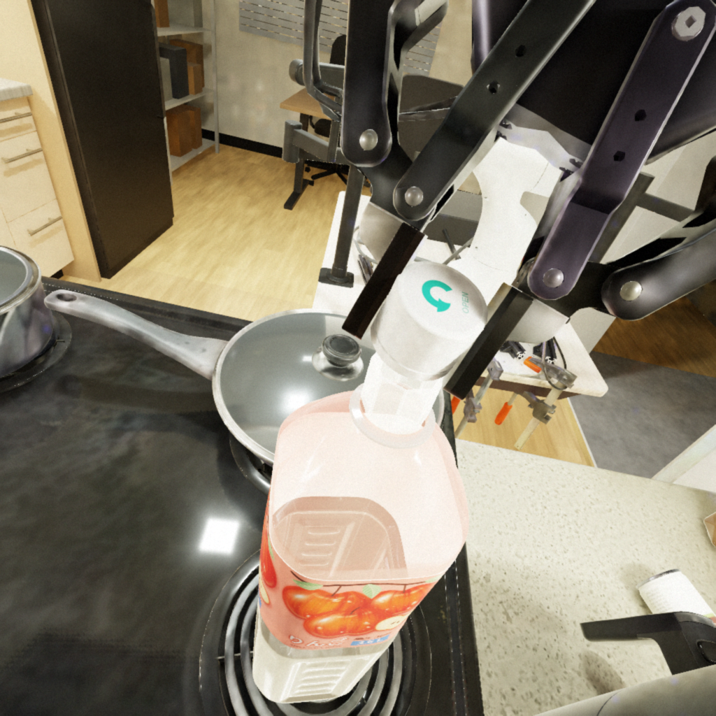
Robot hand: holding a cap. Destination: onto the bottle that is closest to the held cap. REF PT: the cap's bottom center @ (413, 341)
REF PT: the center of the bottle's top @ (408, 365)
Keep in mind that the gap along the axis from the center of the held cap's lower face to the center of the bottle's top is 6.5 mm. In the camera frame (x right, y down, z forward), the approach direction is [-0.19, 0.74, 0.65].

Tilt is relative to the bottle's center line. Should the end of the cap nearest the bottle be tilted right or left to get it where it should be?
right
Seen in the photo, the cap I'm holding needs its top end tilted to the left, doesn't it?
Yes
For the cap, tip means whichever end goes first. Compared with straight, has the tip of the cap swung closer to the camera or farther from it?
farther
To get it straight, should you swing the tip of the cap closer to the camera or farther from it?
closer
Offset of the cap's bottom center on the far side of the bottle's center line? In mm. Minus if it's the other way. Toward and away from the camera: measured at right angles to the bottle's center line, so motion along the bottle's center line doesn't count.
5.4
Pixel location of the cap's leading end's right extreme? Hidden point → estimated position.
(455, 361)
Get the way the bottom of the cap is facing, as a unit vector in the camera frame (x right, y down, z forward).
[-0.28, 0.54, 0.79]
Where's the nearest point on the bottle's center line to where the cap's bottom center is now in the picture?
(413, 351)
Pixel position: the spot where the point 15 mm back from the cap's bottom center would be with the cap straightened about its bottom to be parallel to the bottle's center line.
(426, 304)
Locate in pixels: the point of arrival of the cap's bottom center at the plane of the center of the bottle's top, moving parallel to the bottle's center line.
(408, 355)
